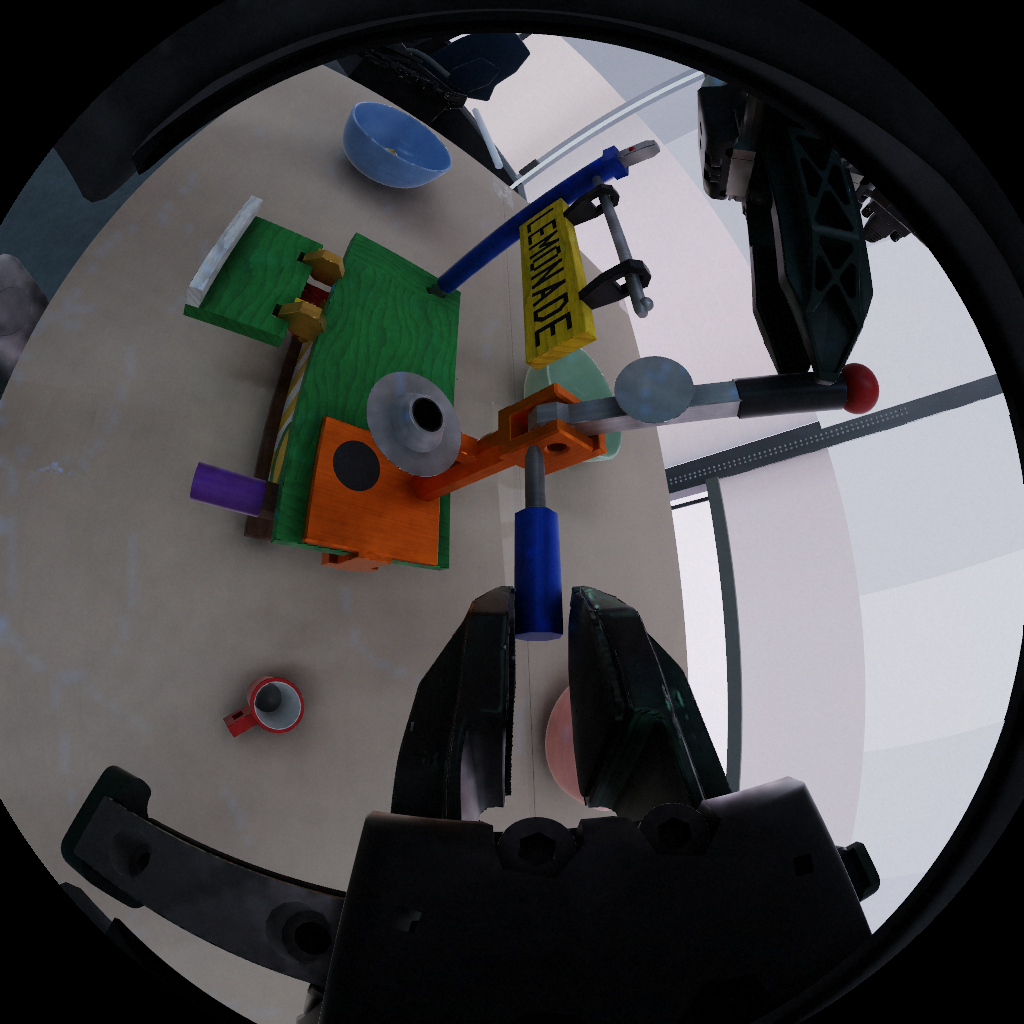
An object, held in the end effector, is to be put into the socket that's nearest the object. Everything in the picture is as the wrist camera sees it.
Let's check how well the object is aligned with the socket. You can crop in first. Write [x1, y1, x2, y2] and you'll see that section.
[470, 420, 600, 550]
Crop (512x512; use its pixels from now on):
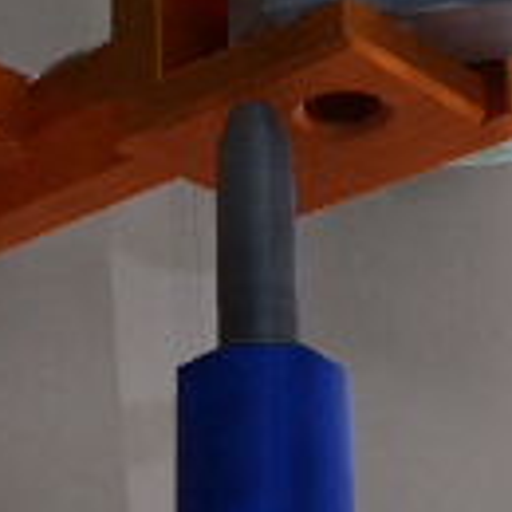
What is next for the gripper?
Swing the object's back end 12° farther from the camera, pivoting on its leading end. Move the object 7 mm right and 3 mm farther from the camera. Then slide it straight in.
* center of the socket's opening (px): [343, 113]
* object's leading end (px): [252, 111]
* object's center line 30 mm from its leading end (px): [261, 452]
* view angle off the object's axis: 52°
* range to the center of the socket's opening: 13.0 cm
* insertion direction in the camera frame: [-0.01, -0.96, 0.30]
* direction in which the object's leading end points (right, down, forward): [0.01, -0.88, 0.48]
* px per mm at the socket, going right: 12.3
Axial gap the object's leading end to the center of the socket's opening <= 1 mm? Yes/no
yes
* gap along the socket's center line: 1 mm
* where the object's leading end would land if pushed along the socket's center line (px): [251, 100]
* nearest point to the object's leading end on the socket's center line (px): [343, 123]
